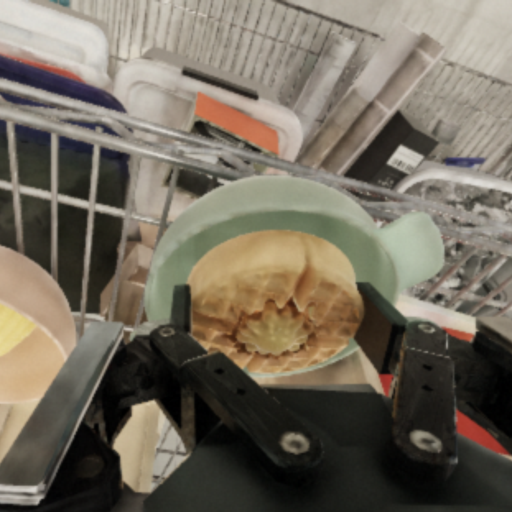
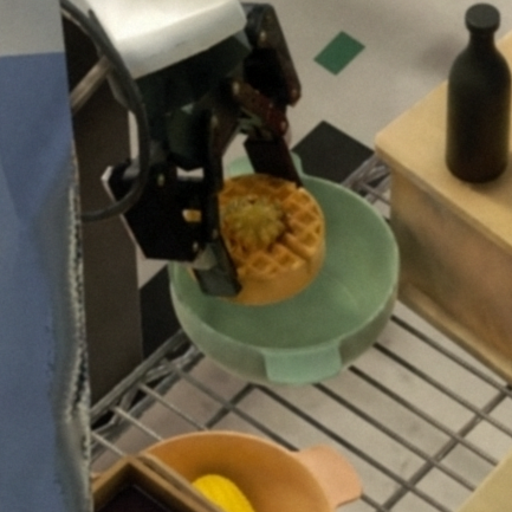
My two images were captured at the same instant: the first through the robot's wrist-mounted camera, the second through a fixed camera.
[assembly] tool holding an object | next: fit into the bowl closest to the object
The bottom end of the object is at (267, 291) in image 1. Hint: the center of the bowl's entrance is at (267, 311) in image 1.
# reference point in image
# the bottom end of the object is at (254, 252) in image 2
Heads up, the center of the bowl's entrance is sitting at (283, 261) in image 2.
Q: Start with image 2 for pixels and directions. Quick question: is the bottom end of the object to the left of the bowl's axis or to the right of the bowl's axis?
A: left
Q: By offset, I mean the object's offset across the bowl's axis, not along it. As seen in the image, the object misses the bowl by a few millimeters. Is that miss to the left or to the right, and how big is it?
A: To the left, 15.0 mm
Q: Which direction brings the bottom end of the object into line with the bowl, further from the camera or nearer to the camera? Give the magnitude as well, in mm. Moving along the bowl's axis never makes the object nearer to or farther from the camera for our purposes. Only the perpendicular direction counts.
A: nearer, 4.8 mm
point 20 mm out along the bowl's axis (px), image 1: (271, 344)
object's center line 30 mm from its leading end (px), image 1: (275, 346)
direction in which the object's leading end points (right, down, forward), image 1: [0.02, -0.74, 0.68]
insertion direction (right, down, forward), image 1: [0.02, -0.73, 0.69]
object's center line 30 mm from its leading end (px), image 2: (254, 214)
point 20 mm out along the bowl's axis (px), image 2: (283, 236)
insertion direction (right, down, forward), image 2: [0.00, 0.66, 0.75]
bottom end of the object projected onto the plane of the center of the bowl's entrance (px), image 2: (254, 254)
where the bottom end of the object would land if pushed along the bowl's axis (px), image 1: (267, 288)
